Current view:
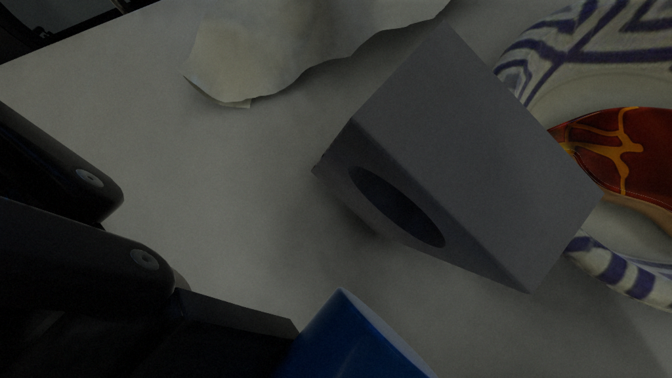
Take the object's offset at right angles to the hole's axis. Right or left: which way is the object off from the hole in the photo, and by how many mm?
Right, 17.9 mm
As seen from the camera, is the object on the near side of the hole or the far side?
near
